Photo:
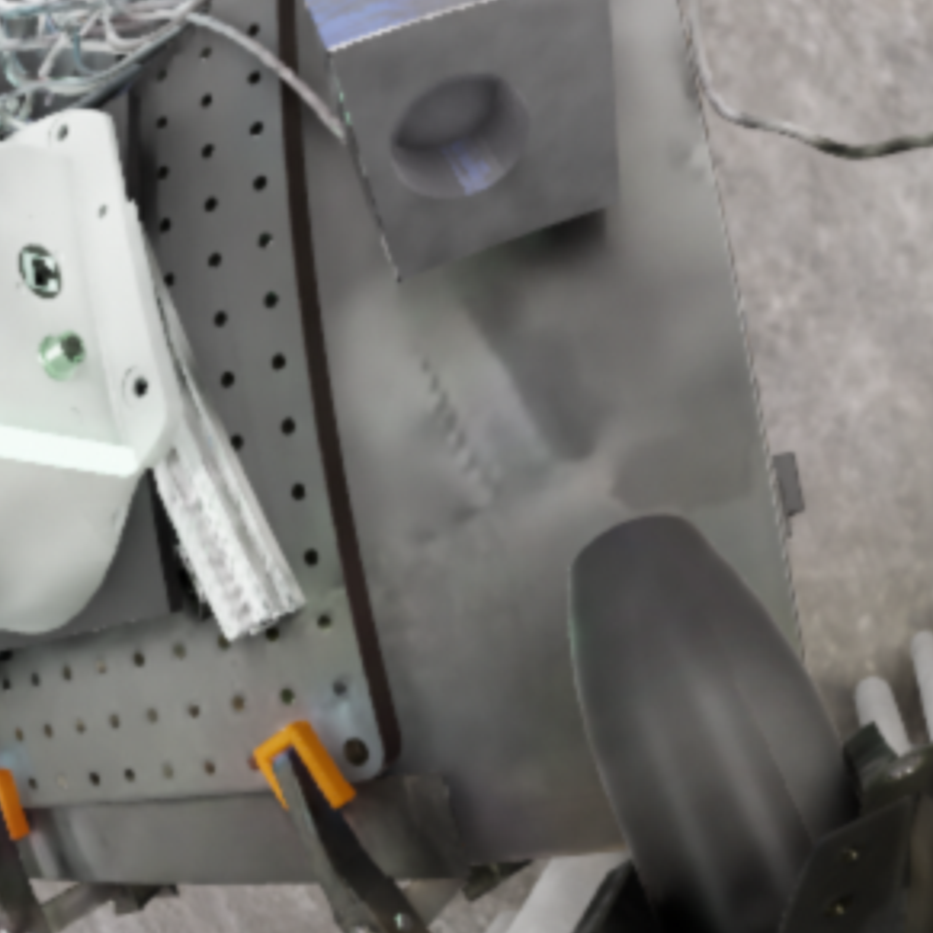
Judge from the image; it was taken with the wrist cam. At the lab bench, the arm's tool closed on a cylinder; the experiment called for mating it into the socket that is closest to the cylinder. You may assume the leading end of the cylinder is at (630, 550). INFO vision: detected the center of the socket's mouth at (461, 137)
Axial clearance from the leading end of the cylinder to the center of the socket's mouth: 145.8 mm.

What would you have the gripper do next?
Swing the cylinder's tail end 5.3° to the right, pivoting on its leading end. Move the cylinder 1.3 cm to the right and 0.7 cm away from the viewer. Then guide it straight in.
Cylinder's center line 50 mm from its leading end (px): (739, 804)
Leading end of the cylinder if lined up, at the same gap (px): (699, 530)
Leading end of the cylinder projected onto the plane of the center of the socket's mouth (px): (412, 143)
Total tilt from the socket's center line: 5.4°
